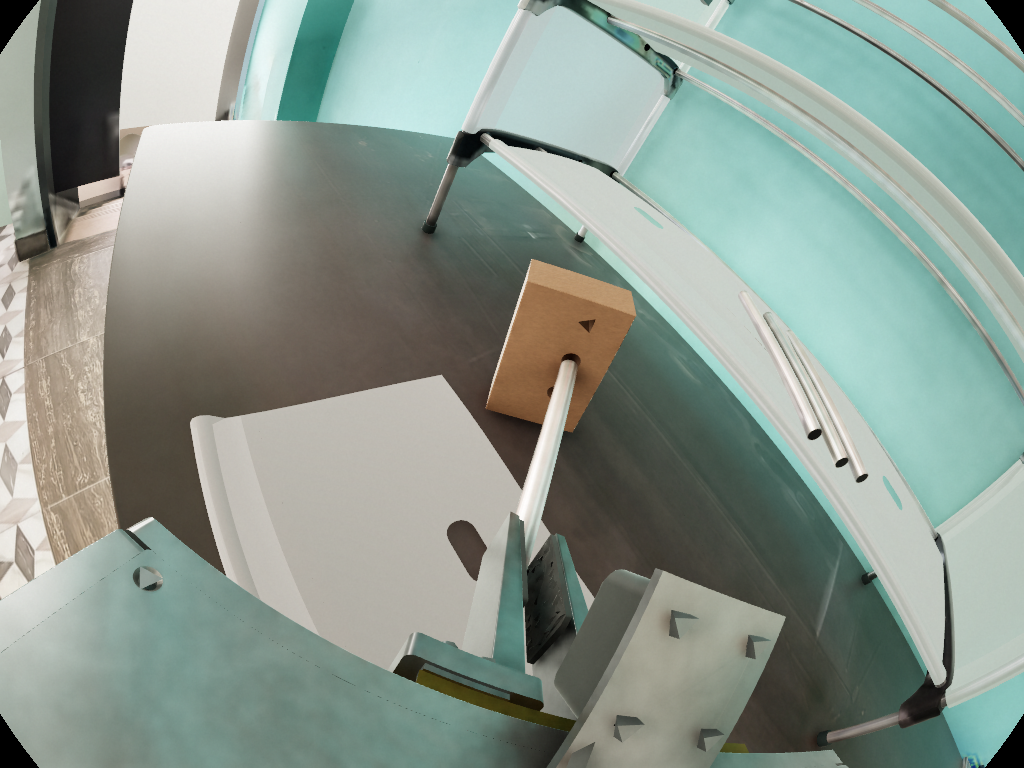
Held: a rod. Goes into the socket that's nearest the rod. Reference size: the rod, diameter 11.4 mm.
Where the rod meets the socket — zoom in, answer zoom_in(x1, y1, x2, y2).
zoom_in(540, 340, 640, 440)
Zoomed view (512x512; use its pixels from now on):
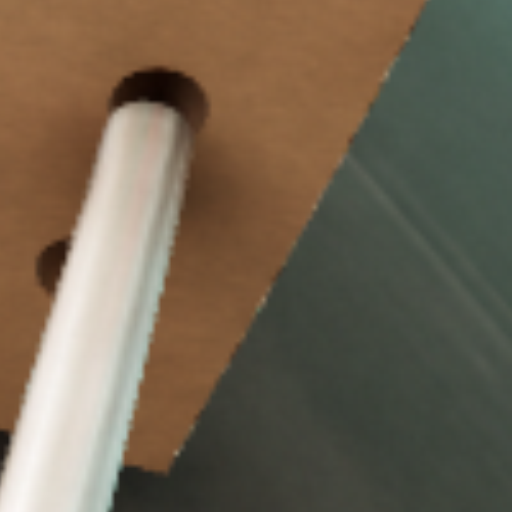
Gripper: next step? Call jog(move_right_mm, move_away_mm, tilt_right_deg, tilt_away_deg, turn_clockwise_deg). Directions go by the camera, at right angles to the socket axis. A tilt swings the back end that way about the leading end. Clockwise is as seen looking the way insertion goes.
jog(1.1, -4.0, 7, 6, 0)
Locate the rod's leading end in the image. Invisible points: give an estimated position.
[149, 139]
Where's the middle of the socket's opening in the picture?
[158, 108]
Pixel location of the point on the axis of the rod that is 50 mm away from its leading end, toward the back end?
[82, 390]
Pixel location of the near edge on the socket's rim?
[160, 67]
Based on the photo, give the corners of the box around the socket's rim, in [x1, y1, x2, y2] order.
[108, 68, 209, 147]
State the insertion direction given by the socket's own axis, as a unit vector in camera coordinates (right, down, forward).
[0.13, -0.66, 0.74]
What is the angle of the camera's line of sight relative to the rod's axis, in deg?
34°
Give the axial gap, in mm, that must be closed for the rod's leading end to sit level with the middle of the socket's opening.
1.4 mm
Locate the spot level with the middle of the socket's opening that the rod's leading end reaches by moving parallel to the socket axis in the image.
[149, 132]
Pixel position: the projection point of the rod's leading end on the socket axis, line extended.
[158, 115]
